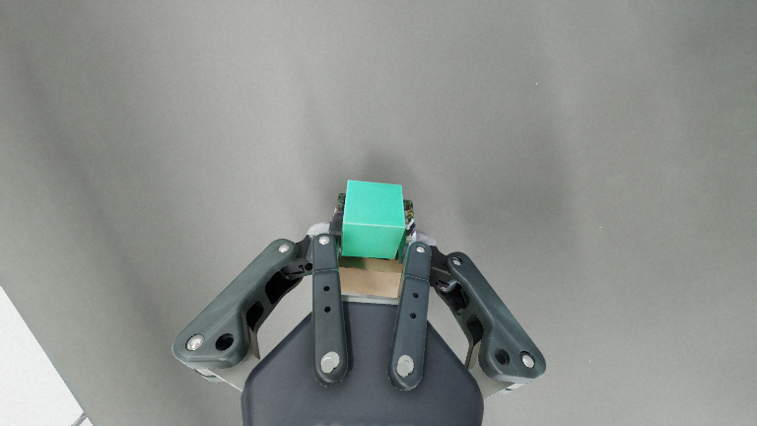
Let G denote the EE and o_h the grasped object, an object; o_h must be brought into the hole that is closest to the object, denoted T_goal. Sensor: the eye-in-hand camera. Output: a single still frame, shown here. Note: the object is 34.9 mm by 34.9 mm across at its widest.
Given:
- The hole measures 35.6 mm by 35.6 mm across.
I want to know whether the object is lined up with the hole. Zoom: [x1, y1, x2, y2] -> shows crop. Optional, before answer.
[290, 160, 420, 290]
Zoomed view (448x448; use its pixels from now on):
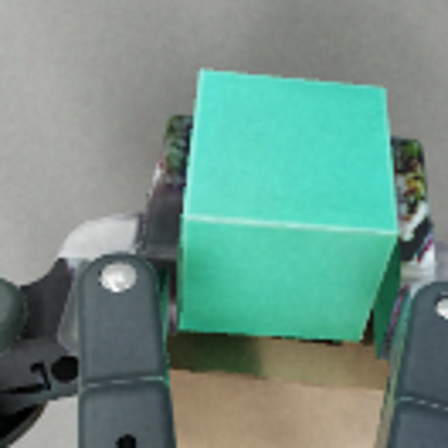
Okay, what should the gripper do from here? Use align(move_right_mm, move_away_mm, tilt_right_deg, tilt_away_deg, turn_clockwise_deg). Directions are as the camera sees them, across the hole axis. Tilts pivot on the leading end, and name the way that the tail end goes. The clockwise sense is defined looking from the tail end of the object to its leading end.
align(-0.1, 2.1, 0, 7, 4)
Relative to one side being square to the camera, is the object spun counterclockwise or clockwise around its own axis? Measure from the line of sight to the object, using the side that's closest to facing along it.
Counterclockwise
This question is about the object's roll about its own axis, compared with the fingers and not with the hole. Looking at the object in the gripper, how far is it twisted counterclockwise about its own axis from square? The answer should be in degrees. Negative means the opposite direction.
2
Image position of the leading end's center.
[272, 261]
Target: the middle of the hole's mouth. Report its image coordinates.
[271, 267]
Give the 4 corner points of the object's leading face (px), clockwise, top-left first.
[193, 189], [353, 202], [360, 342], [178, 330]
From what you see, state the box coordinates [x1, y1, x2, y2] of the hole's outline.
[172, 198, 355, 347]
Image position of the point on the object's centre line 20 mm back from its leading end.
[283, 200]
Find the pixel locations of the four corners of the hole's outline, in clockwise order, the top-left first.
[198, 198], [355, 219], [354, 347], [172, 325]
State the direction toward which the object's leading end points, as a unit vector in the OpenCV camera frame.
[-0.13, 0.64, 0.75]
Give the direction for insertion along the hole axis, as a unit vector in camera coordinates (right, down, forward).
[-0.14, 0.73, 0.67]
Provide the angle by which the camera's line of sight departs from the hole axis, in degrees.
42
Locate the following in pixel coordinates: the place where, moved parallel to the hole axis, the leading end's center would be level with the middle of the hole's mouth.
[270, 275]
